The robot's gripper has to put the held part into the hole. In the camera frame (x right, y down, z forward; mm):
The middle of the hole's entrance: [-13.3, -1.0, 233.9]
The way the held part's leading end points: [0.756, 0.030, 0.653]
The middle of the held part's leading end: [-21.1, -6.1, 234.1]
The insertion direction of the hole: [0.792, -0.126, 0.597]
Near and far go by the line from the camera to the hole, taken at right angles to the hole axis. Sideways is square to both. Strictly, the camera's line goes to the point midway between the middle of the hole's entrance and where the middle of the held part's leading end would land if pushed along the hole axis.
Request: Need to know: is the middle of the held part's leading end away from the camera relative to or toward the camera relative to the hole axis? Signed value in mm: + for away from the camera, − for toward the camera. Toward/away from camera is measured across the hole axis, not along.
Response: 4.5
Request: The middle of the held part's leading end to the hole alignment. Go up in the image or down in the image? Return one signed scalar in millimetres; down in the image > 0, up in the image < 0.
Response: 6.1
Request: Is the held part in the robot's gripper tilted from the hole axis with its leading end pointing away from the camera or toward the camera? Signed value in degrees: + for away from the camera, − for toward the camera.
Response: 4
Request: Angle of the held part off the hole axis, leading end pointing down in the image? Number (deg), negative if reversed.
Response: 9
